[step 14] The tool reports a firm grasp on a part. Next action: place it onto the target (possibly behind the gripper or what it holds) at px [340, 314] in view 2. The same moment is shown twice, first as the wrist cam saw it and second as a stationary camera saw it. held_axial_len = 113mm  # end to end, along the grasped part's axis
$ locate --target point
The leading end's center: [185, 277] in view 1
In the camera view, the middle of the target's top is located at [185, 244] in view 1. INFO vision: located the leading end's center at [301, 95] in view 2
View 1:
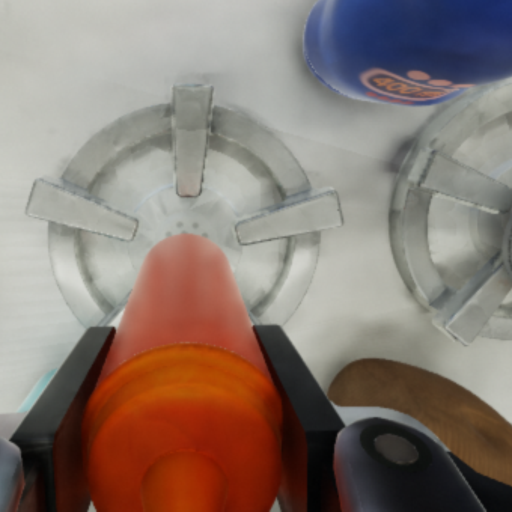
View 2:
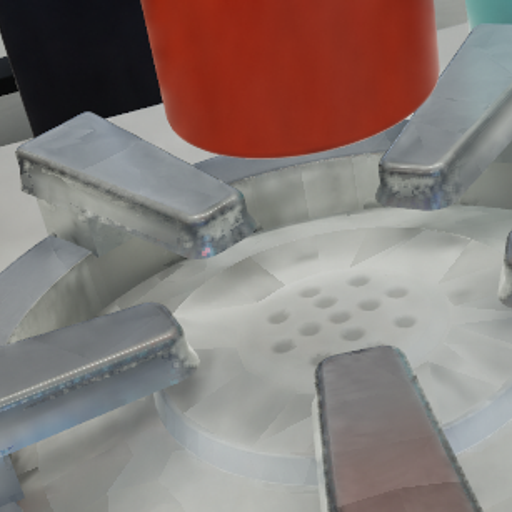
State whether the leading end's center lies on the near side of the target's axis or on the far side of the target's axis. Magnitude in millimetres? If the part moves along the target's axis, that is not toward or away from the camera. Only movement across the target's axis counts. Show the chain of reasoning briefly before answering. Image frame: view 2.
View 2: leading end at [301, 95], target at [340, 314]
View 1: leading end at [185, 277], target at [185, 244]
Let g be the gap along the axis, d the offset away from view 2's camera, and s the offset to the right in view 2
s ≈ -0.2 mm
In view 2 it looks 29.0 mm out along the axis: 0.84 g + 0.55 d = 29.0
In view 1 it looks 12.9 mm out along the axis: 0.25 g + 0.96 d - 0.12 s = 12.9
Solving: g = 31.0 mm, d = 5.3 mm
So: far side, 5.3 mm
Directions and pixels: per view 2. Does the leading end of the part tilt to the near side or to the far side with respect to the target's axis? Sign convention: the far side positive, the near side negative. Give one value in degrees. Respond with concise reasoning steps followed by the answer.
Leading end at [301, 95]
10 mm back along its center line: [290, 22]
If it were straight, that would be at [289, 21]
The difference has a component of 0.9 px to the near side
At about 2.84 px/mm, that's 0.9 / 2.84 = 0.3 mm
Its tail end leans asin(0.3 / 10) = 2° that way, so its leading end points to the far side
So: 2
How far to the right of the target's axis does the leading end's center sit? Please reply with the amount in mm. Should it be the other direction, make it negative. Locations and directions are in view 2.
-0.2
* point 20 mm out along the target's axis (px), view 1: [186, 256]
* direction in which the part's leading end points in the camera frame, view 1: [-0.02, -0.13, 0.99]
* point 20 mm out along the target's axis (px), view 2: [319, 190]
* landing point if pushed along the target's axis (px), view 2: [336, 296]
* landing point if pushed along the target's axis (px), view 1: [185, 254]
